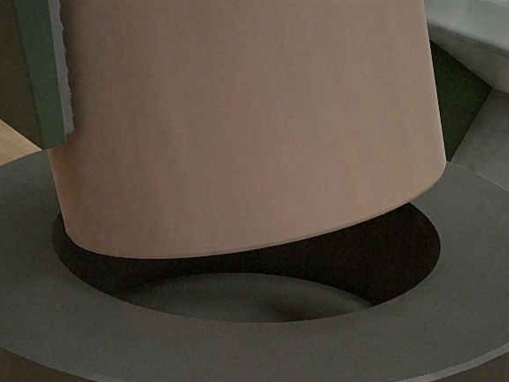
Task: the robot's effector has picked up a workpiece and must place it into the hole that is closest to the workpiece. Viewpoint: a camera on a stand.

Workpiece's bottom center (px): (255, 192)
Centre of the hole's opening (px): (246, 231)
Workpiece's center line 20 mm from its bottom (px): (237, 98)
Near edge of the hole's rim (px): (242, 322)
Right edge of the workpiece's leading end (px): (445, 159)
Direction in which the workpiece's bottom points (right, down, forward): [0.18, 0.94, 0.30]
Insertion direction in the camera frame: [-0.03, 0.90, 0.43]
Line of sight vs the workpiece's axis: 75°
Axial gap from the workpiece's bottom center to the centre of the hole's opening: 10.3 mm
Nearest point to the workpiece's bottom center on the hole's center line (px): (248, 186)
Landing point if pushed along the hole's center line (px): (253, 237)
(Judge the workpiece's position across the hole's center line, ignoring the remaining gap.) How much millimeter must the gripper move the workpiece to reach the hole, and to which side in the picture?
1.5 mm to the left
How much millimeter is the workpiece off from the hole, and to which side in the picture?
1.5 mm to the right
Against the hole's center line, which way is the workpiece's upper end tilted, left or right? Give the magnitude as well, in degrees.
12° left
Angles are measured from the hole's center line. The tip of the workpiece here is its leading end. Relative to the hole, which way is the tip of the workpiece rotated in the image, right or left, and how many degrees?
Right, 12 degrees
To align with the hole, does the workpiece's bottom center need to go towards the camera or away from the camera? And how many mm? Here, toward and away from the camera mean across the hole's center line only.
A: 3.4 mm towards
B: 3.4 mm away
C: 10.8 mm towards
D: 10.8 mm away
B
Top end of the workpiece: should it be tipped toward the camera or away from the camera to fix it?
toward
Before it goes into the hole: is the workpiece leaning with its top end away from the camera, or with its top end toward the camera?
away
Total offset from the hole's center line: 3.7 mm
